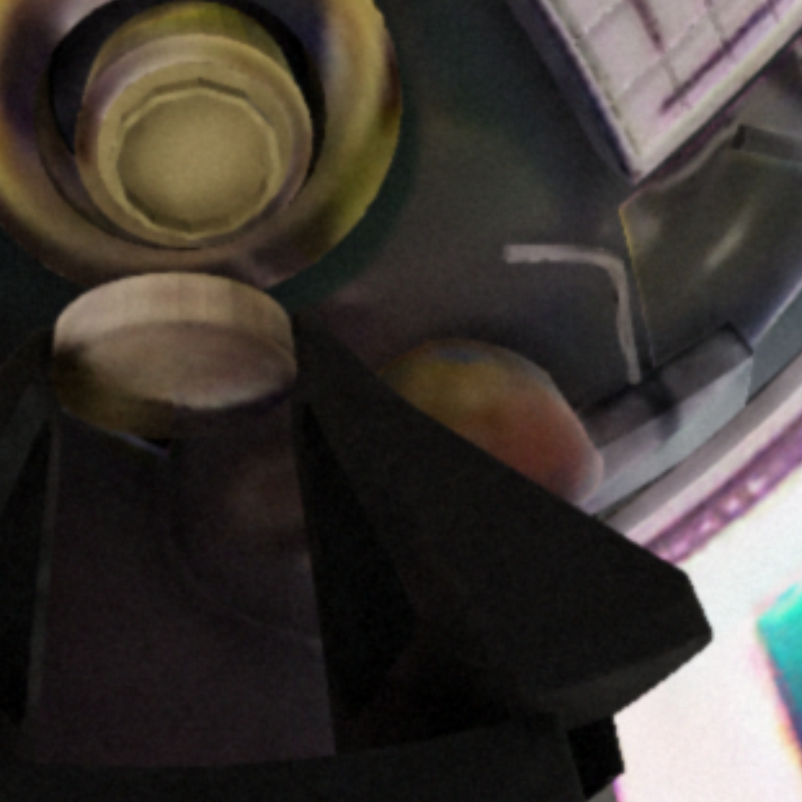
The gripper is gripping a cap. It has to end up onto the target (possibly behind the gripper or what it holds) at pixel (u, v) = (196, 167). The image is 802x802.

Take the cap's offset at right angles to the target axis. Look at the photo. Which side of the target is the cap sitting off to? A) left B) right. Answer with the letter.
A

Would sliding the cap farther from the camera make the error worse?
Yes

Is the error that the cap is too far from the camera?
Yes

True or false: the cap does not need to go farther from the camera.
True

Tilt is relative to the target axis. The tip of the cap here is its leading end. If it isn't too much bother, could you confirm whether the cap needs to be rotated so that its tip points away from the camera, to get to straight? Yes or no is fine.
Yes

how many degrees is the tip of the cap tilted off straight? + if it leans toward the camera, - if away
+15°

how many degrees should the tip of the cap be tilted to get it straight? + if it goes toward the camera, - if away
-15°
